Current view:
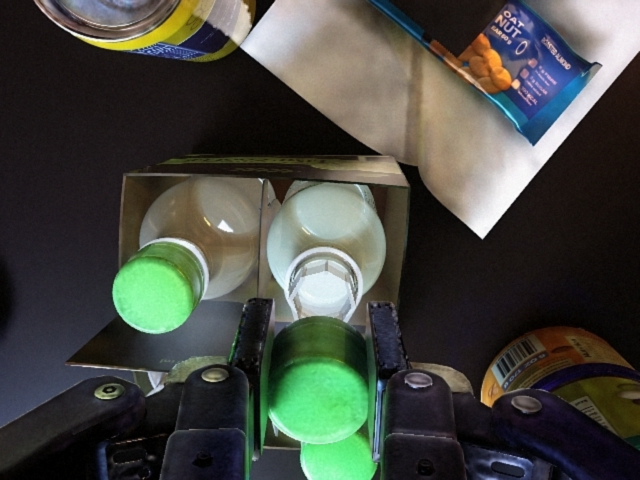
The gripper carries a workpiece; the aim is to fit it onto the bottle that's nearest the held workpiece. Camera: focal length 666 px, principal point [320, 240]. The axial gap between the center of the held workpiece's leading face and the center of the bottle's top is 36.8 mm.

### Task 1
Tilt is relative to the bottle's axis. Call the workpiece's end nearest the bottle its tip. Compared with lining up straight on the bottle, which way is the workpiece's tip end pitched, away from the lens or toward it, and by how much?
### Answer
Toward the lens, 9°
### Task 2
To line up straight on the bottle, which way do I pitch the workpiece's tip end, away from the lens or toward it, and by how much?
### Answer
Away from the lens, 9°
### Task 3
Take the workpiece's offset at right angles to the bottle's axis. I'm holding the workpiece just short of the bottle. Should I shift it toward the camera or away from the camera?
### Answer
I should shift it toward the camera.
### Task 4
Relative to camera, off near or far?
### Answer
Far
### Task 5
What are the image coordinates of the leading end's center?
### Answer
[319, 360]
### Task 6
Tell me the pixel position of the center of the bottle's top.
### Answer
[322, 303]
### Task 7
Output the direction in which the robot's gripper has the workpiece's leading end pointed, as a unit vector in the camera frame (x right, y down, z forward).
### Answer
[0.02, -0.37, 0.93]
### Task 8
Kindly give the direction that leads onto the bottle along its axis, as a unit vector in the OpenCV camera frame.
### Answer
[0.03, -0.23, 0.97]
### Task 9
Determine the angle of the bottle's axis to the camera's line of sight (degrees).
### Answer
19
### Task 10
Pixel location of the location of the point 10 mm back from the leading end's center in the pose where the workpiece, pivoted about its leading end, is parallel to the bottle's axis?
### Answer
[318, 377]
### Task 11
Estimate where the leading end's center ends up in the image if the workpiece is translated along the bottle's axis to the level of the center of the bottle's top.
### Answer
[322, 311]
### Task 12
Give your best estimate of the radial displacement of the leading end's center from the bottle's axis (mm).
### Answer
2.7
